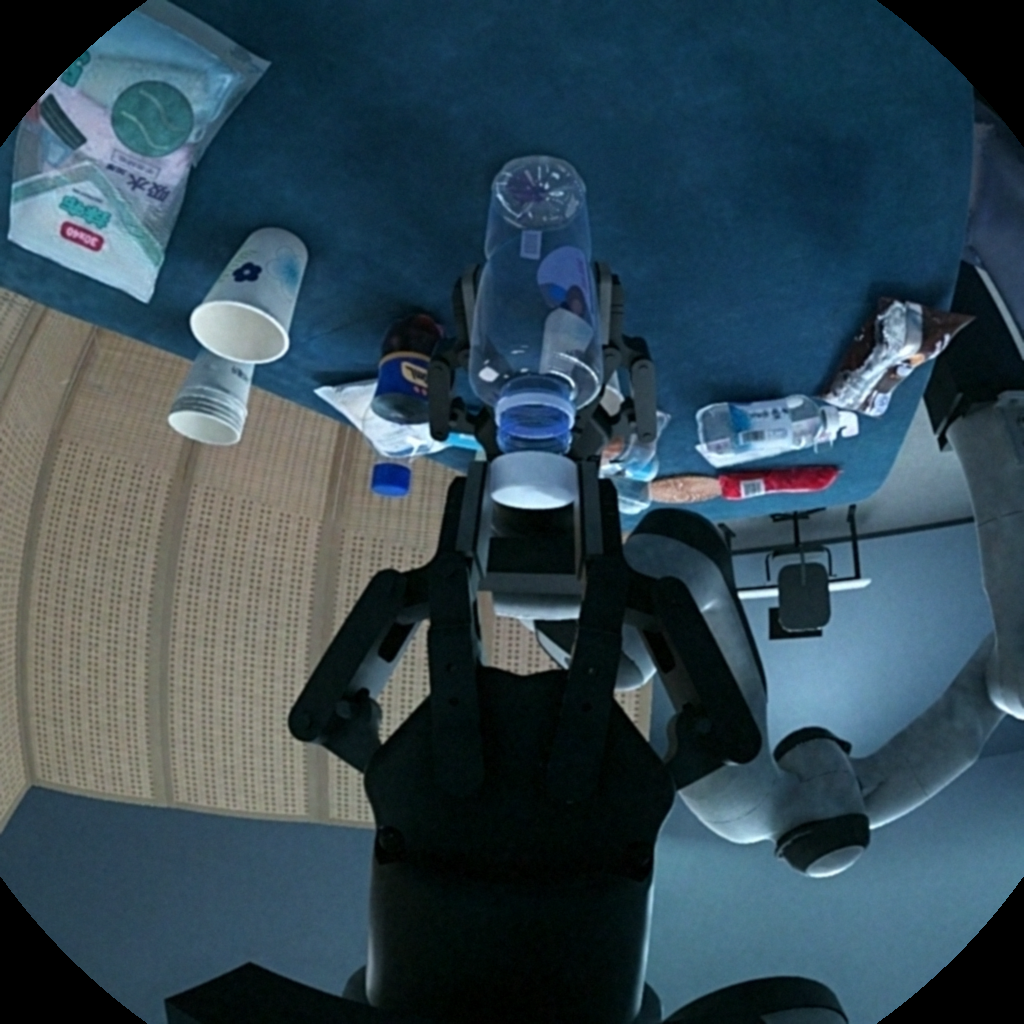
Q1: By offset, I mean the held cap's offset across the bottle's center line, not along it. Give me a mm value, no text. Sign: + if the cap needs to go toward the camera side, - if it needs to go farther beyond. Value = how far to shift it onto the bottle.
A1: -6.1
